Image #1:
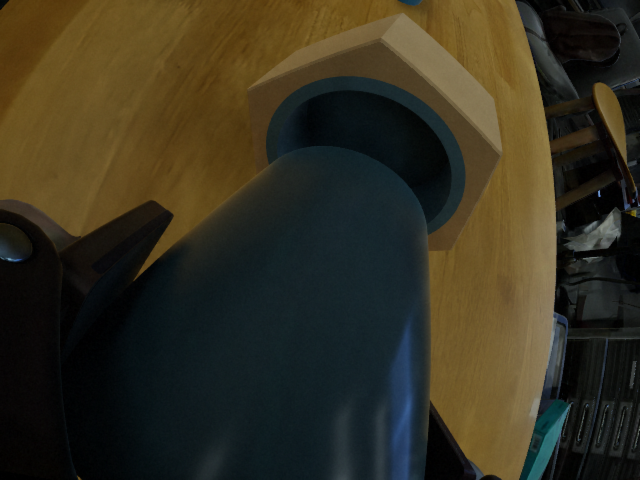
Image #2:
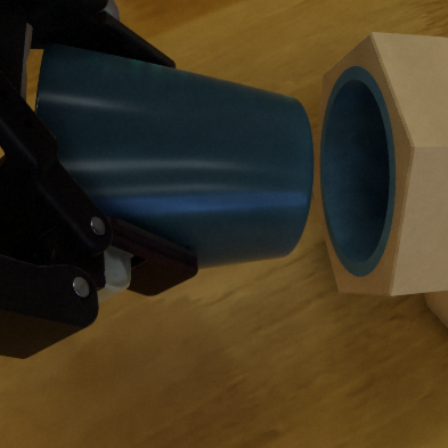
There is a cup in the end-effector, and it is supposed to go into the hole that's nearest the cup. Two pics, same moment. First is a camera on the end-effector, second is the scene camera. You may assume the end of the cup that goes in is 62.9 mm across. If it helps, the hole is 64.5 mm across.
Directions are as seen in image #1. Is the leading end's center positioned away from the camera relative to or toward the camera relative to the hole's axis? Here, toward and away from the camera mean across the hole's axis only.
away
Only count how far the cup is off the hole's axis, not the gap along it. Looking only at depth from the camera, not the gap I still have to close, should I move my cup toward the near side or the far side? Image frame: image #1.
Toward the near side.
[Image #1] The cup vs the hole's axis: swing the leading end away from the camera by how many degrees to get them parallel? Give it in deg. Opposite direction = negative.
-6
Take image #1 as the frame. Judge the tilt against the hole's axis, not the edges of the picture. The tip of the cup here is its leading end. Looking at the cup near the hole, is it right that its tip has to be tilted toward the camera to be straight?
Yes
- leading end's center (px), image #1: [338, 222]
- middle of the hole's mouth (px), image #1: [359, 174]
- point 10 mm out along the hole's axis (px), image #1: [351, 192]
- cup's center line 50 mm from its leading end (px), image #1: [272, 366]
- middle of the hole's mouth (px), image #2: [352, 171]
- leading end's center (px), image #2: [287, 177]
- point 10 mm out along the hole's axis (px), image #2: [325, 172]
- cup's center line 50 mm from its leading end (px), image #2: [140, 170]
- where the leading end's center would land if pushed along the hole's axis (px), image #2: [351, 175]
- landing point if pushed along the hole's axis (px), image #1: [358, 176]
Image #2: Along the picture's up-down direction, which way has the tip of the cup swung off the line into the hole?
Downward
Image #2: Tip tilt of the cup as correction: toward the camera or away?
As correction, the tip should be tilted 3° toward the camera.
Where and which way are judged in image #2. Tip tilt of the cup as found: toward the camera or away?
As found, the tip is tilted 3° away from the camera.
